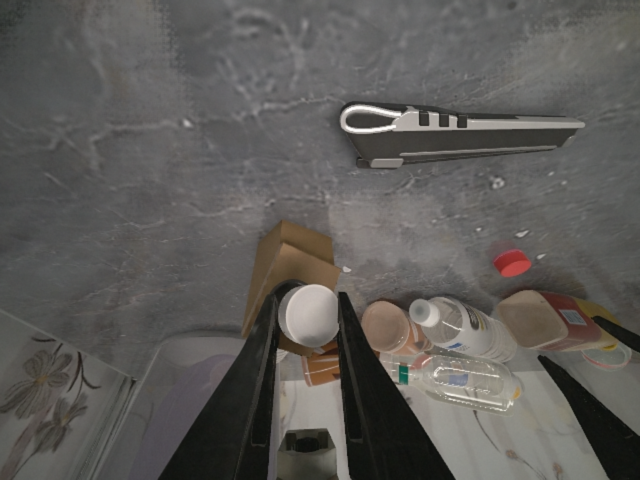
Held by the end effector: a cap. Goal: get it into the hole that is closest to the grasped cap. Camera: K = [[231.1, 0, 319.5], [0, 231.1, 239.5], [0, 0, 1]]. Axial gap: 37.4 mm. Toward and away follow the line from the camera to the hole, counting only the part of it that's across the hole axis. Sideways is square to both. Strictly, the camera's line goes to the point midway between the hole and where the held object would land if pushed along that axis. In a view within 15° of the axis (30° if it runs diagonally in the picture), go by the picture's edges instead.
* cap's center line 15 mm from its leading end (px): (314, 314)
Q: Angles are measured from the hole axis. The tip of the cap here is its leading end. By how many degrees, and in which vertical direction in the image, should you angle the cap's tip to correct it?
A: 6° up
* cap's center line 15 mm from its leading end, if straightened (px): (313, 317)
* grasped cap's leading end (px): (304, 313)
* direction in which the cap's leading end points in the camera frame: [-0.37, 0.25, 0.90]
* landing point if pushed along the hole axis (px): (289, 305)
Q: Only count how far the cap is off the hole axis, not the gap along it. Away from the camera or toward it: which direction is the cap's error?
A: Toward the camera.
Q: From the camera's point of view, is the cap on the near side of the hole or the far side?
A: The near side.
